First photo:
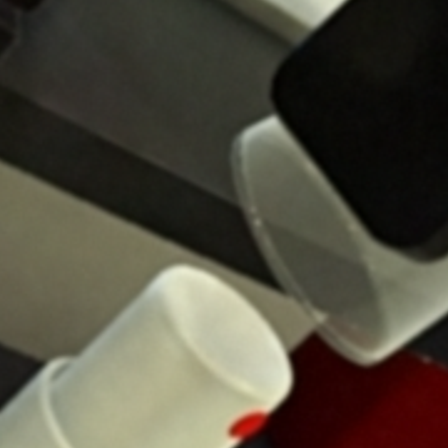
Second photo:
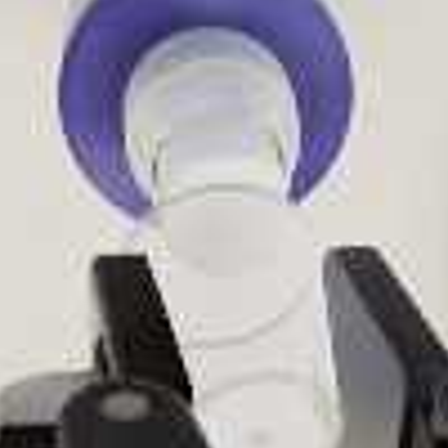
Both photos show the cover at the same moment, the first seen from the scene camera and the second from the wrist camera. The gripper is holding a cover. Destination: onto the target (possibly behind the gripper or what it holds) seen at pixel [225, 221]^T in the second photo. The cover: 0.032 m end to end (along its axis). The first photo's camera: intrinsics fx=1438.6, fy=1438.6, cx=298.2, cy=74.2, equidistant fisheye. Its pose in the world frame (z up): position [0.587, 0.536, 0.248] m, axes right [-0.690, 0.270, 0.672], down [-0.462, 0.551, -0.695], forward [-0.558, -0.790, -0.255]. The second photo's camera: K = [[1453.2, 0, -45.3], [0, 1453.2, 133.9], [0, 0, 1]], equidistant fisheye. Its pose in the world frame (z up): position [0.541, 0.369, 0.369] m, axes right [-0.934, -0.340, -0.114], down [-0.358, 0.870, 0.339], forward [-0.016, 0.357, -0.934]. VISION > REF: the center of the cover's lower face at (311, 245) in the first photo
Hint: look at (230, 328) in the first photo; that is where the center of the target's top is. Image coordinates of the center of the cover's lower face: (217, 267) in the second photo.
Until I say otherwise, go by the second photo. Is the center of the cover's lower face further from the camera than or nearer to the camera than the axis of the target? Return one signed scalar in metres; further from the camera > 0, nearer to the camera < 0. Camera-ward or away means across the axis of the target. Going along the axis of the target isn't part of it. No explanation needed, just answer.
+0.0003
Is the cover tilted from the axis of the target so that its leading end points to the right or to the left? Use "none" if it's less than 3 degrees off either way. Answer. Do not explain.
left
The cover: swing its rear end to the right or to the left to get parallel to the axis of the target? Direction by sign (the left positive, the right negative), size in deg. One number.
+4
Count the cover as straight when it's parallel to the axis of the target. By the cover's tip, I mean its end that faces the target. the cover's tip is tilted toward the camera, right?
yes
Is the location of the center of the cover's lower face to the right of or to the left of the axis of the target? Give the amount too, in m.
0.0018 m left
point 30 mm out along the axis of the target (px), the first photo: (438, 124)
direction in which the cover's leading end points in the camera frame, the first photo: [-0.82, 0.51, 0.27]
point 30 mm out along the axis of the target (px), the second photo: (240, 324)
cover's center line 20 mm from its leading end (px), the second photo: (242, 371)
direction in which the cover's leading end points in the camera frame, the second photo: [0.00, -0.52, 0.85]
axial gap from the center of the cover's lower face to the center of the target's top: 0.0131 m
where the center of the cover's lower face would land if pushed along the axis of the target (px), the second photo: (212, 225)
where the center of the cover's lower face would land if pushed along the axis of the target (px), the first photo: (223, 331)
